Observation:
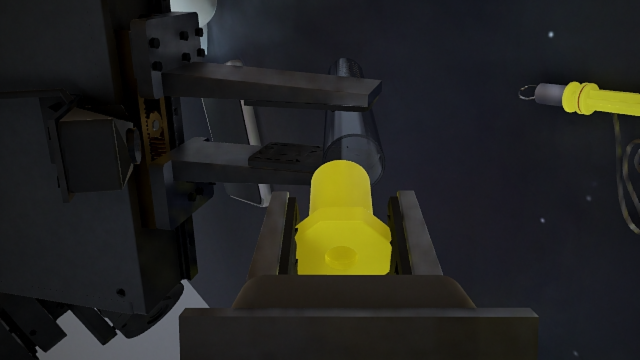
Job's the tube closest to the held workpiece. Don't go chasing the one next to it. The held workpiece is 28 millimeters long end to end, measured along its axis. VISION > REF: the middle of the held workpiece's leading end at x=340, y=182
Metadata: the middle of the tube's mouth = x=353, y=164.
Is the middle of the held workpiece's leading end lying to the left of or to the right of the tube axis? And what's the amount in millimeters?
4.1 mm left

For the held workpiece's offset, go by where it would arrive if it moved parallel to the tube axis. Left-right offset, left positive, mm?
4.1 mm

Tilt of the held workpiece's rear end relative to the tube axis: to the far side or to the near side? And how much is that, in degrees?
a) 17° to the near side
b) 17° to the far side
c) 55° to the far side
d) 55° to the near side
b

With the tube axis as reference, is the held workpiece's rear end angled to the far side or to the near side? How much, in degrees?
17° to the far side

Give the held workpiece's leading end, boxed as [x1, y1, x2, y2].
[311, 159, 369, 204]

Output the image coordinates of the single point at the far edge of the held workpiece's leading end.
x=342, y=204

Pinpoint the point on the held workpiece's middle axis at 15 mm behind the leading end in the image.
x=341, y=219

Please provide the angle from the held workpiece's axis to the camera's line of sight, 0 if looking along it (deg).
39

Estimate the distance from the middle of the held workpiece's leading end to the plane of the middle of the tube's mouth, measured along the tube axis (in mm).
14.7

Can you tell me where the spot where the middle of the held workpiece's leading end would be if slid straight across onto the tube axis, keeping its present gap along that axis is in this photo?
x=355, y=182

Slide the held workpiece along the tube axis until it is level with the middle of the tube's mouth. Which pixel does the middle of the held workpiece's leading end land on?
x=339, y=164

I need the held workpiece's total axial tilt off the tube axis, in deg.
17
